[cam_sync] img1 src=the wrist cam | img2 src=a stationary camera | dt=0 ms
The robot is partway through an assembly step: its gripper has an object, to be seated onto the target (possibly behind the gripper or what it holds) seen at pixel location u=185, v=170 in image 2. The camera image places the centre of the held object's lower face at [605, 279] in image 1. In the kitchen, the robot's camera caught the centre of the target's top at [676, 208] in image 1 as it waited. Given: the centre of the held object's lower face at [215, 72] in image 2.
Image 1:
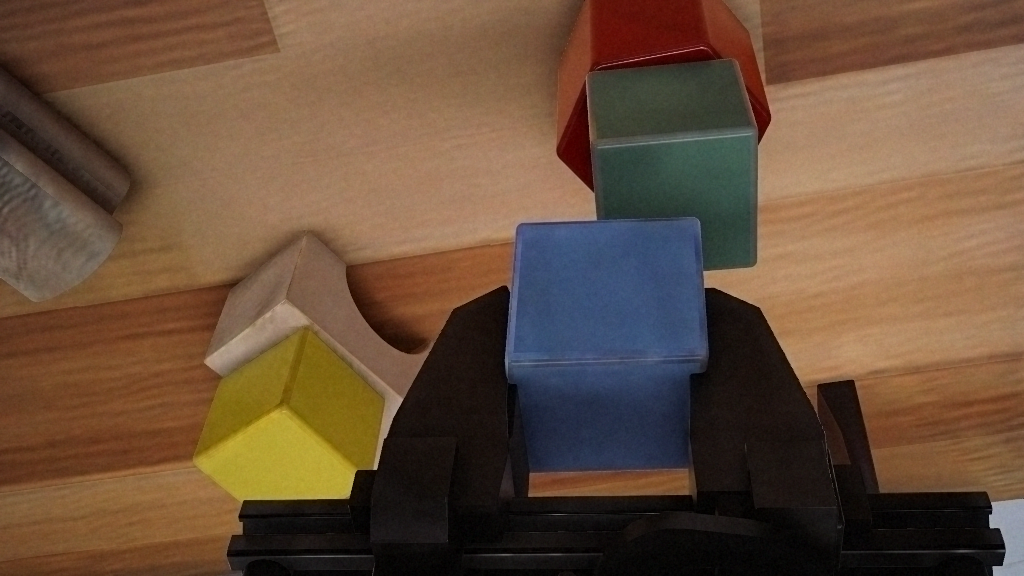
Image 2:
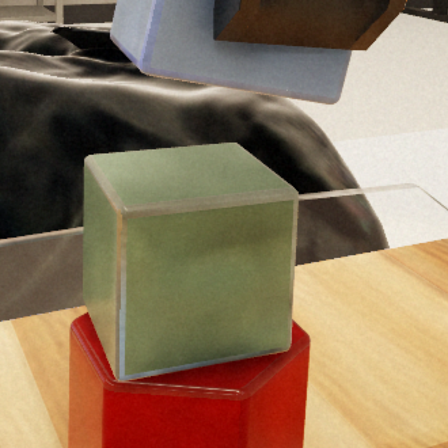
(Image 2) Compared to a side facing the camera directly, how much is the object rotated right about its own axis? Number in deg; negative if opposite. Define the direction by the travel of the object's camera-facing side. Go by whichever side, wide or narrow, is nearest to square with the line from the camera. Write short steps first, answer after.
Across its leading end, its midline runs from [121, 56] to [303, 87]
Square to the camera, that would run from [120, 52] to [310, 92]
So it's rolled about 17° right
So: 17

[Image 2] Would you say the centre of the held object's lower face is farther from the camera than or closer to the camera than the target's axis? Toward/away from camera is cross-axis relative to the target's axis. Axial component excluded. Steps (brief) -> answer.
Image 2: leading end at [215, 72], target at [185, 170]
Image 1: leading end at [605, 279], target at [676, 208]
Let g be the gap along the axis, d the offset away from image 2's camera, and s the offset to the right in image 2
s ≈ 4.5 mm
In image 2 it looks 14.7 mm out along the axis: 0.95 g + 0.32 d - 0.01 s = 14.7
In image 1 it looks -13.4 mm across the axis (right is positive): 0.91 d - 0.42 s = -13.4
Solving: g = 19.8 mm, d = -12.6 mm
So: Closer

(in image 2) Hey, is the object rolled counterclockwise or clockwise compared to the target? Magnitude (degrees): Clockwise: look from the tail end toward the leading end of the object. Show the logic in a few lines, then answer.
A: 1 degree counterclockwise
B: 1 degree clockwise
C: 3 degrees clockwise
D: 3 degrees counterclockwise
Across its leading end, its midline runs from [121, 56] to [303, 87]
Matched to the target, that would run from [122, 57] to [301, 86]
So it's rolled about 3° clockwise
So: C

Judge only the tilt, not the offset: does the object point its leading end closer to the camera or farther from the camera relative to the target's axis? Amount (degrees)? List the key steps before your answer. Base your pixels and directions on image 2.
If it were straight, the object would be seen about 78° from end-on
It's seen about 82° from end-on
Its tail end leans 82 - 78 = 4° farther from the camera, so its leading end points closer to the camera
So: Closer, 4 degrees
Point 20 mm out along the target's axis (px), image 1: [687, 272]
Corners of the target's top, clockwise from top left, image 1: [590, 141], [760, 128], [756, 270], [599, 281]
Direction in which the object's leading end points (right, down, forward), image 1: [0.00, -0.73, 0.68]
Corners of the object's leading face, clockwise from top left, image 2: [107, 41], [273, 70], [341, 108], [138, 75]
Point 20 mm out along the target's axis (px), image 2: [187, 54]
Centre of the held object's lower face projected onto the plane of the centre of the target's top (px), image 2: [213, 197]
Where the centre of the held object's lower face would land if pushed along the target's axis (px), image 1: [601, 216]
